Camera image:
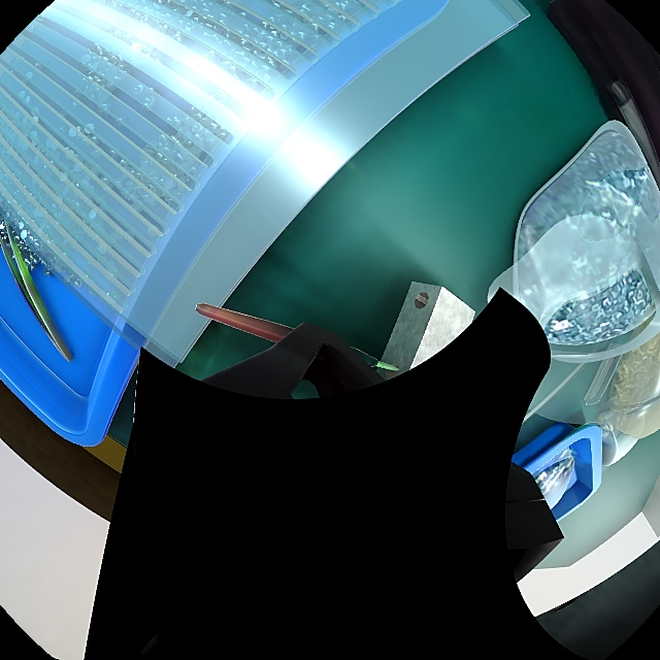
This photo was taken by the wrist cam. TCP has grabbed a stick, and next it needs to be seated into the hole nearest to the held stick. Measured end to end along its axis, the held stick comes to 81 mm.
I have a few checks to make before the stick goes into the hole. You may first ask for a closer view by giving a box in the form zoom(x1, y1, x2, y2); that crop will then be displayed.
zoom(340, 320, 450, 430)
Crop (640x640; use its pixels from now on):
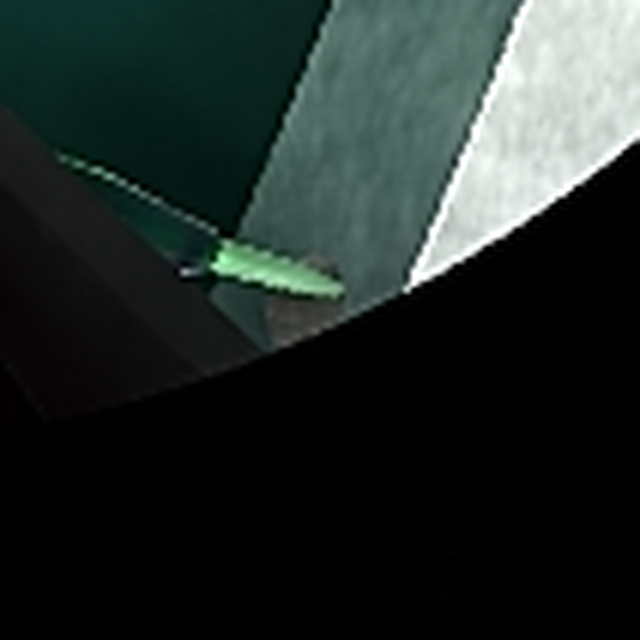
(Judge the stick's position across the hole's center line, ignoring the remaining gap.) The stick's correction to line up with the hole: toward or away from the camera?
Away
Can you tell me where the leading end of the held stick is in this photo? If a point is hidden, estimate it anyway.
[337, 289]
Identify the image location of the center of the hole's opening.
[304, 305]
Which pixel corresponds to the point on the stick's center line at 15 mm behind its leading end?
[182, 243]
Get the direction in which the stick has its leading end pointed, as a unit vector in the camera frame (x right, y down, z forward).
[0.81, 0.28, 0.51]
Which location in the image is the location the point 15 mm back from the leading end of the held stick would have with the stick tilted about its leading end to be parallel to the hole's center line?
[190, 241]
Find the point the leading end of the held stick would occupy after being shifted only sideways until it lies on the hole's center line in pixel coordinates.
[282, 299]
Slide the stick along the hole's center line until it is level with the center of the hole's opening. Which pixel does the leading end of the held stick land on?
[358, 296]
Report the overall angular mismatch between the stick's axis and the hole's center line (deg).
3°
